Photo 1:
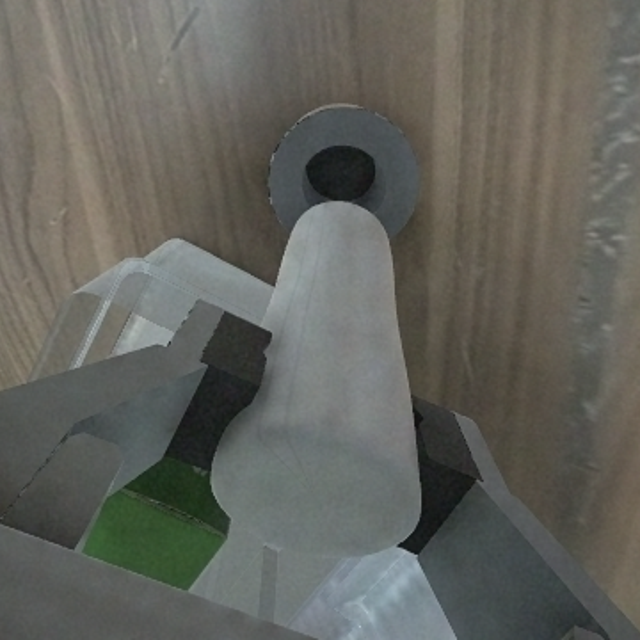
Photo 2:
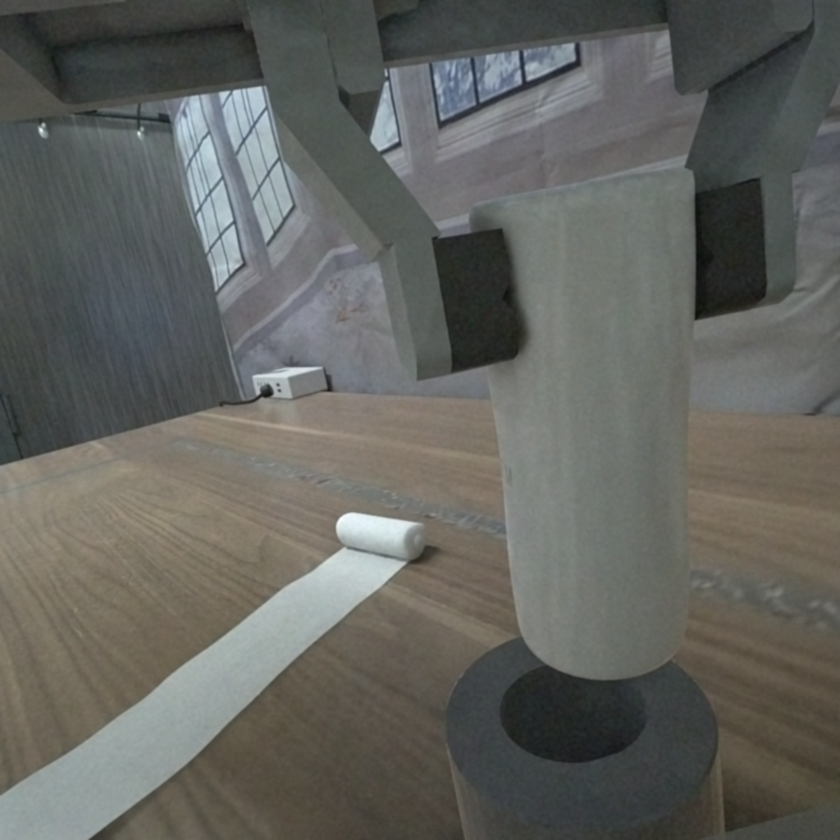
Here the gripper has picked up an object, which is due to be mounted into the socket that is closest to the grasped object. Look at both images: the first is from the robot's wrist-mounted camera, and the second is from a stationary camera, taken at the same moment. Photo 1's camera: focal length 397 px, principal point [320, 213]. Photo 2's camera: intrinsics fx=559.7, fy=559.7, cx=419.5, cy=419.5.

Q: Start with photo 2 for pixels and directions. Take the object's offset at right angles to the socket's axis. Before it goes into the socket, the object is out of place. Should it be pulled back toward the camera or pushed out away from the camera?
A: Pushed out
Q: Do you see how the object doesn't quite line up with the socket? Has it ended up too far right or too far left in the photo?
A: It's ended up too far right.
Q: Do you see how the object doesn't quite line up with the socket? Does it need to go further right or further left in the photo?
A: It needs to go further left.
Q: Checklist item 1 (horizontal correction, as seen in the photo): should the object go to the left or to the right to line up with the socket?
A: Left
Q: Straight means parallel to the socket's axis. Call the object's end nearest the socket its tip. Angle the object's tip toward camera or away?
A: toward
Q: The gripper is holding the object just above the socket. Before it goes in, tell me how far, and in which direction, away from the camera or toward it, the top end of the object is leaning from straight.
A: 8.4 degrees, toward the camera
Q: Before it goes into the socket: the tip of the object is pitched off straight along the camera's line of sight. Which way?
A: Away from the lens
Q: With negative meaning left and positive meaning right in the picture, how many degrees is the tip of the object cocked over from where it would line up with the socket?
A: -2.3°
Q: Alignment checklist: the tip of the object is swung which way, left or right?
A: left
